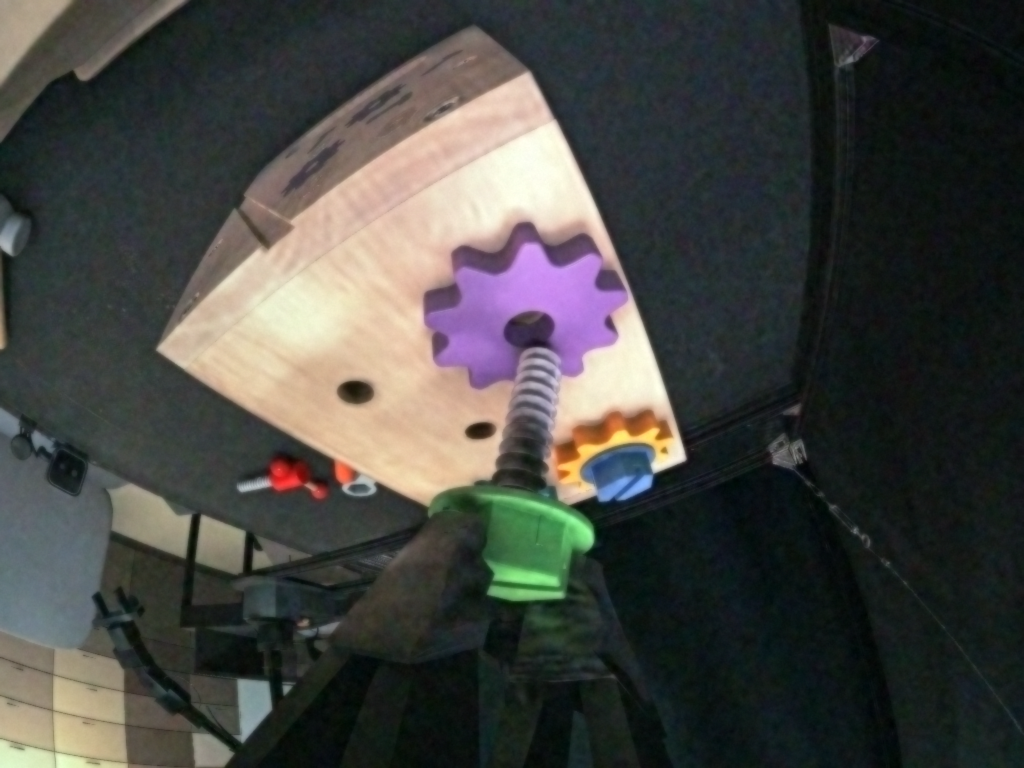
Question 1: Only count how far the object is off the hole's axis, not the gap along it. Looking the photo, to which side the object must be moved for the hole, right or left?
Left

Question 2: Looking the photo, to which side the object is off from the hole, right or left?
Right

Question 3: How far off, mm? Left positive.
-0.7 mm

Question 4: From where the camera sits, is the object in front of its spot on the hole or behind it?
behind

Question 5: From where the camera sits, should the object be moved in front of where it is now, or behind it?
in front

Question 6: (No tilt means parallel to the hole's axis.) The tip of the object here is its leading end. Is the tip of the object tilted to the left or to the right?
The tip is tilted to the right.

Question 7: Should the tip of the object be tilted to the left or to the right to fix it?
The tip should be tilted to the left.

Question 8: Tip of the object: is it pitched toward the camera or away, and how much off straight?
Away, 8°

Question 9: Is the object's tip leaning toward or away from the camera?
It's leaning away from the camera.

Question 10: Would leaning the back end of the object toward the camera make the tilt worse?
Yes
